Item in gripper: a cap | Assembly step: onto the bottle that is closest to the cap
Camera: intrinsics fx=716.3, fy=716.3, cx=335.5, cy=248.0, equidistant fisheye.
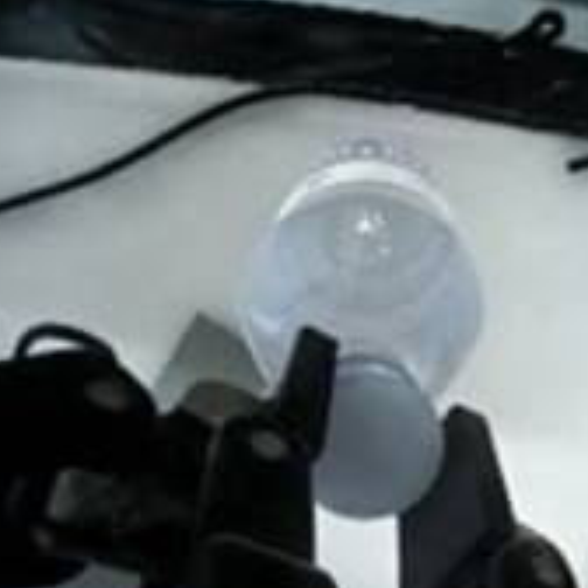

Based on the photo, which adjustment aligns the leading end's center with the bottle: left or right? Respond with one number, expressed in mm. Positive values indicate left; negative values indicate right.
+0.2
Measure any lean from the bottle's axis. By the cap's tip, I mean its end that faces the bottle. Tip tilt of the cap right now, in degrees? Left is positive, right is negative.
+8°
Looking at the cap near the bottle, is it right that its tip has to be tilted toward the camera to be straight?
Yes
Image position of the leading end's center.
(356, 426)
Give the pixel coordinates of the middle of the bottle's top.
(359, 363)
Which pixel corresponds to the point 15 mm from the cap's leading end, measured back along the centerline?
(368, 447)
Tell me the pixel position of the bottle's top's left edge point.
(306, 360)
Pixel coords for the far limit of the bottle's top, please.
(356, 410)
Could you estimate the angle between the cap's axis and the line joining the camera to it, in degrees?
15°
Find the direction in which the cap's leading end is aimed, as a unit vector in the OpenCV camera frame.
[-0.10, 0.01, 0.99]
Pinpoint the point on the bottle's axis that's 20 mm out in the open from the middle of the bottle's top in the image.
(356, 405)
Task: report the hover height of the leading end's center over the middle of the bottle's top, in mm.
31.6 mm
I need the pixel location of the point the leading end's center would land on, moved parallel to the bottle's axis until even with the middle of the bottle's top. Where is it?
(360, 357)
